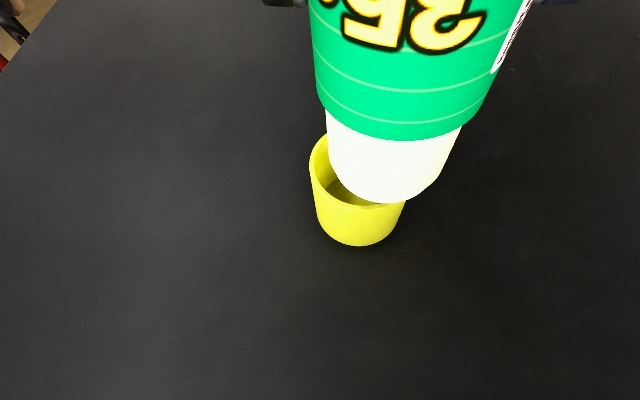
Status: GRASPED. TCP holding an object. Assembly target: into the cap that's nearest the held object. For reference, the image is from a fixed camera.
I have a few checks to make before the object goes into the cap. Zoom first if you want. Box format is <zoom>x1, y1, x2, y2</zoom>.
<zoom>200, 0, 560, 360</zoom>
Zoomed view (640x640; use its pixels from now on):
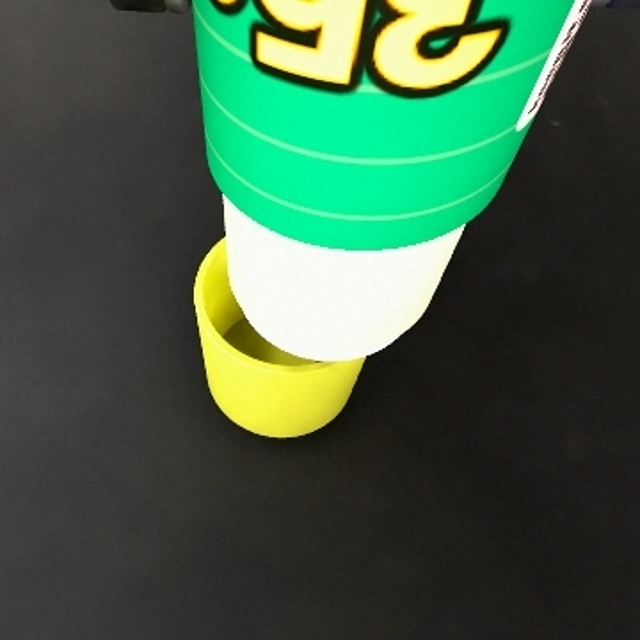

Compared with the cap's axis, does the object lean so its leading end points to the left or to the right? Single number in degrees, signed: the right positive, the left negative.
1

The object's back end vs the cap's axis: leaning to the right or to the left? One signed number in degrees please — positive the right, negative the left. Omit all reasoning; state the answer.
-1

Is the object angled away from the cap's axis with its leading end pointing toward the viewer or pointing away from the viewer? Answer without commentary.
toward

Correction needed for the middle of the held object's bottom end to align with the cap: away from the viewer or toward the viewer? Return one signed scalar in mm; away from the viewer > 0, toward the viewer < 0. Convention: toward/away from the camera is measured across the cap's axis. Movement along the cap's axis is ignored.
5.1

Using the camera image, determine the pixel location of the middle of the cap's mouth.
(288, 289)

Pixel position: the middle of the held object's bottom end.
(325, 287)

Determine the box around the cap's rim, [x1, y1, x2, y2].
[202, 223, 374, 365]

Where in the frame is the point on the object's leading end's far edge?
(334, 222)

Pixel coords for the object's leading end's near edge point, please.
(314, 363)

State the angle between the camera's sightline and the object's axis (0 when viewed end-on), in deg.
38 deg

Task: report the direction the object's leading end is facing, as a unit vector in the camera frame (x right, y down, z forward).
[0.07, 0.50, 0.86]

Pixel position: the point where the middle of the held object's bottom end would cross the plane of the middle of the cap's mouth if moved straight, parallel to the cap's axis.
(318, 320)

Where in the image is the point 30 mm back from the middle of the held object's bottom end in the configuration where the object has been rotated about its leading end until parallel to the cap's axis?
(366, 98)

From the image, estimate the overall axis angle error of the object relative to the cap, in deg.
2 deg
